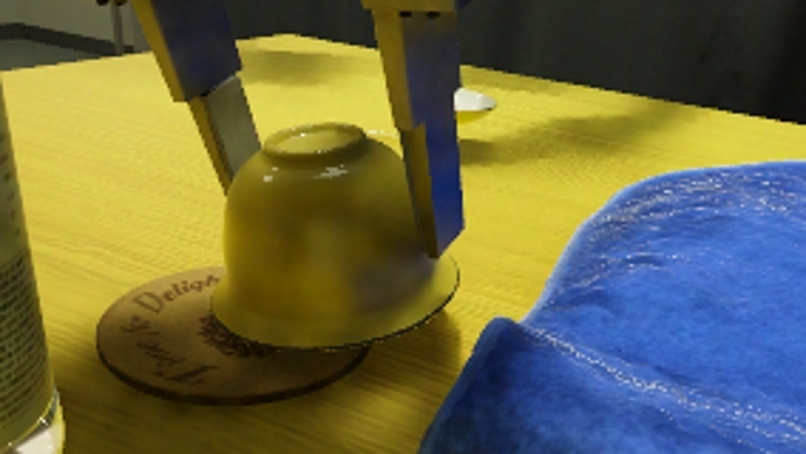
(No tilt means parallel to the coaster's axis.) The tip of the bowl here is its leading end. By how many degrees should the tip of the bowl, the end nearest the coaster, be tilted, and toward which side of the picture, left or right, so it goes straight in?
9° to the left
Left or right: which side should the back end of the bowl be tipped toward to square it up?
Right
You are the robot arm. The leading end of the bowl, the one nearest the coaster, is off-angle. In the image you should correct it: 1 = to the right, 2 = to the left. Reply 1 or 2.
2
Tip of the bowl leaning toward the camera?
No
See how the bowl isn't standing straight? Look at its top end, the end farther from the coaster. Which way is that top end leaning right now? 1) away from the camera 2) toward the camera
2
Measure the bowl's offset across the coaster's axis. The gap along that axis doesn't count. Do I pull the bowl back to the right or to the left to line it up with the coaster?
left
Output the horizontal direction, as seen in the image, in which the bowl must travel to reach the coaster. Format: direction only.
left
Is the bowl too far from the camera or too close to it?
Too far from the camera, by 8.6 mm.
